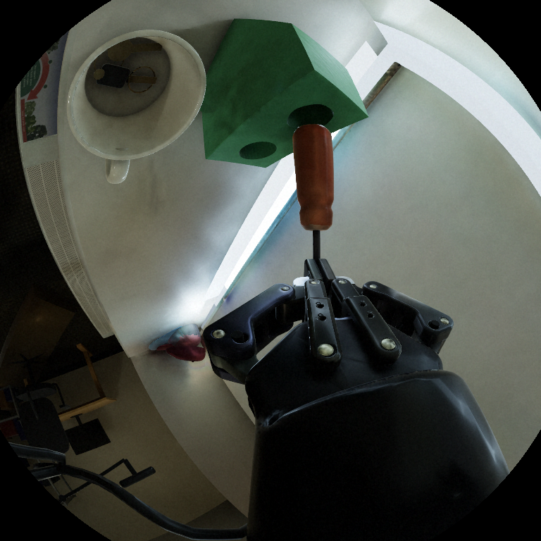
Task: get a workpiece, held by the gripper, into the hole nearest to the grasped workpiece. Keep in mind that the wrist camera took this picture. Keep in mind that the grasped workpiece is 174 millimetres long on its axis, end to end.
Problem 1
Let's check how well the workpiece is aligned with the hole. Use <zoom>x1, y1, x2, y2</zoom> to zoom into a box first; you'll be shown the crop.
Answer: <zoom>210, 90, 400, 280</zoom>
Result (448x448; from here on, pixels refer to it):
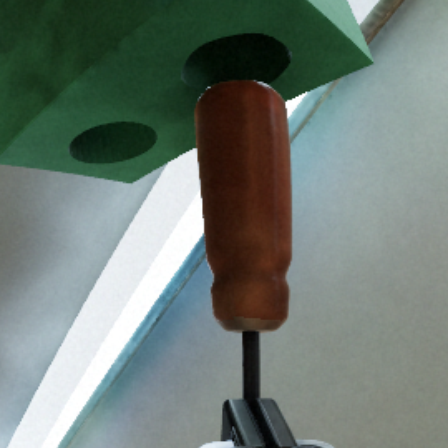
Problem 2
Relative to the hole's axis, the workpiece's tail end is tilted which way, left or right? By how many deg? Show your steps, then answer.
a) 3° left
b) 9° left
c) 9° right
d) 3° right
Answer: Leading end at (239, 99)
50 mm back along its center line: (247, 225)
If it were straight, that would be at (270, 223)
The difference has a component of 22.9 px left
At about 2.92 px/mm, that's 22.9 / 2.92 = 7.8 mm
Its tail end leans asin(7.8 / 50) = 9° that way, so its leading end points right
=> b
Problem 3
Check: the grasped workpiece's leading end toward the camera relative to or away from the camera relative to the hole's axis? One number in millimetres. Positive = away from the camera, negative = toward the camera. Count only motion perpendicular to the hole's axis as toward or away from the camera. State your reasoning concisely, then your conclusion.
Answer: Leading end at (239, 99), hole at (236, 66)
Gap along the axis ≈ 4.2 mm
Pushed straight in, it lands at (237, 89)
Its miss has a component of 23.0 px away from the camera
Scale that way ≈ 1.44 px/mm
Offset = 23.0 / 1.44 = 16.0 mm
=> 16.0
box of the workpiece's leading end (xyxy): [197, 77, 282, 117]
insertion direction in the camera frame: [-0.17, -0.98, -0.07]
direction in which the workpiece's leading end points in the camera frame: [-0.01, -0.99, -0.11]
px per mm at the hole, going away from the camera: 1.5
